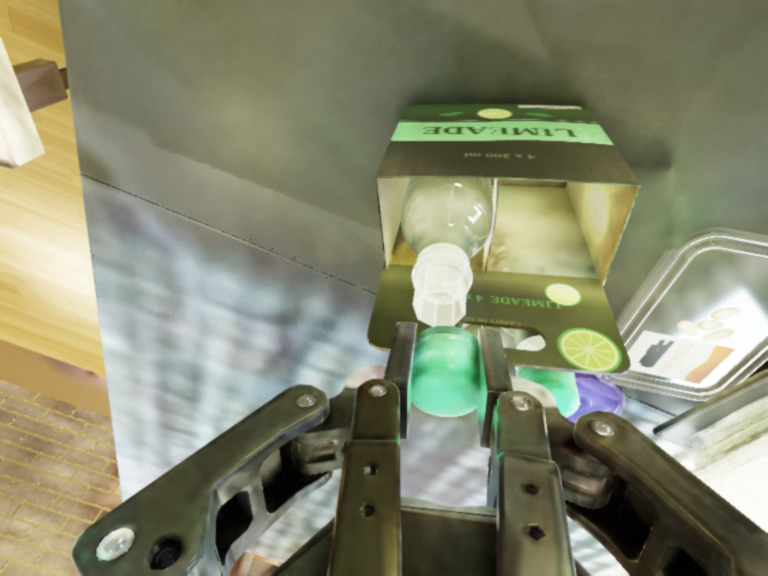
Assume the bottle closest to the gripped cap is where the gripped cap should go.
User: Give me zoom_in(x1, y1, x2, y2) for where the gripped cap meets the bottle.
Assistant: zoom_in(370, 270, 570, 470)
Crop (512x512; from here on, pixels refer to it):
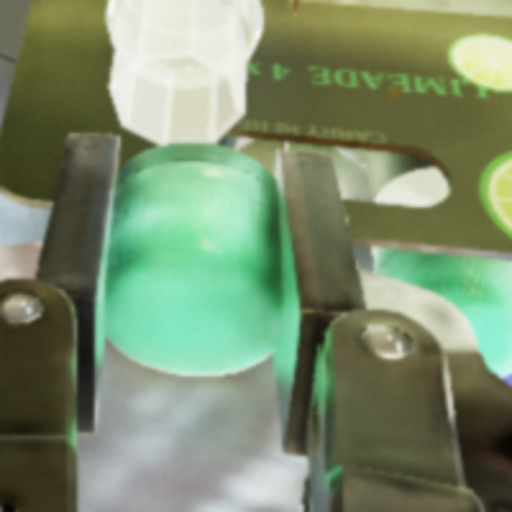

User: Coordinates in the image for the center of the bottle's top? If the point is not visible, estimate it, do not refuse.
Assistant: (177, 100)

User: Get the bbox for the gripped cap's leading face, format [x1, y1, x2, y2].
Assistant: [108, 141, 284, 261]

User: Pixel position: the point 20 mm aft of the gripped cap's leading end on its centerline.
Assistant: (190, 318)

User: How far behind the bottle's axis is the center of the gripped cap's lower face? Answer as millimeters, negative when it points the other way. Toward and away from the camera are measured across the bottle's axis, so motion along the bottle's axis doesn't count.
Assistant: 5.3

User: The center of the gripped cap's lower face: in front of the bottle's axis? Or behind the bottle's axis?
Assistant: behind

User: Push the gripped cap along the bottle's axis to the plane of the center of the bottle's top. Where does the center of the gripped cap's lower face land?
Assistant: (199, 127)

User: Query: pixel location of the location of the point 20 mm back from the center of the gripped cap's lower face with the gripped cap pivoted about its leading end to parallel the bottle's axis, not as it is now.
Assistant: (188, 319)

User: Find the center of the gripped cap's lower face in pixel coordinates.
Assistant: (195, 204)

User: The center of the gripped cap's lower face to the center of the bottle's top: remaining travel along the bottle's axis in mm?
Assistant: 16.0 mm

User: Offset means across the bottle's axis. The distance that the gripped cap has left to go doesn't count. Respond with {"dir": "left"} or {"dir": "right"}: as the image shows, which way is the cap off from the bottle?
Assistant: {"dir": "right"}

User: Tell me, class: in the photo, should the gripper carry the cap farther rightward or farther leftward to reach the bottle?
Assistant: It should carry it farther leftward.

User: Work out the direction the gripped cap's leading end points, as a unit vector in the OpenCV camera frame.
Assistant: [0.15, -0.62, 0.77]

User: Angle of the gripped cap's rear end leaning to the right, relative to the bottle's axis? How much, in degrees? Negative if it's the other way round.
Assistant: 1

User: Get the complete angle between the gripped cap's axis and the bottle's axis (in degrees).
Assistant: 1°
